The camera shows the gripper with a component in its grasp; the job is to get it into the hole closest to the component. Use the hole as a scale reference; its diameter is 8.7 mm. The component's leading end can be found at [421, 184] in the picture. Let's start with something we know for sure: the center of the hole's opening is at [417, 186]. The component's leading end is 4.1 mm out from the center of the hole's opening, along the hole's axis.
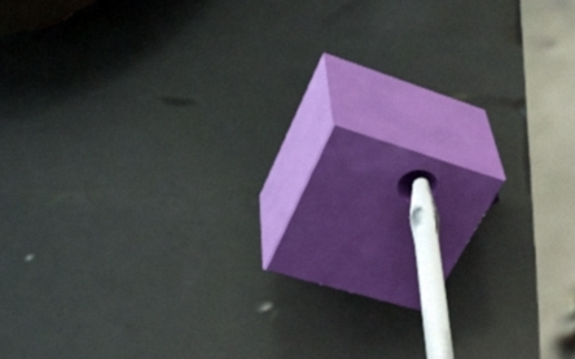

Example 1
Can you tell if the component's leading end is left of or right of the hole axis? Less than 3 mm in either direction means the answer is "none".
none
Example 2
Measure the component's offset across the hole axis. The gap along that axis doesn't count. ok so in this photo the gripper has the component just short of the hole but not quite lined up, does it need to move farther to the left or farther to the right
farther to the left
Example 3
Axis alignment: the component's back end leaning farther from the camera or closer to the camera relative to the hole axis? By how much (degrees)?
closer, 2 degrees
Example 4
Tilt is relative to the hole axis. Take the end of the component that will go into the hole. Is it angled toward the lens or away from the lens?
Away from the lens
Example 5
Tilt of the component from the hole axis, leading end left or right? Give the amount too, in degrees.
right, 3 degrees
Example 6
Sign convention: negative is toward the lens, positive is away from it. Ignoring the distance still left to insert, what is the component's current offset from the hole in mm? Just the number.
-3.5
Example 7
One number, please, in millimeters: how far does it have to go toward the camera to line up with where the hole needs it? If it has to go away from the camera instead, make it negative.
-3.5 mm
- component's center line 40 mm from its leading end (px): [436, 312]
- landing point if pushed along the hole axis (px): [418, 172]
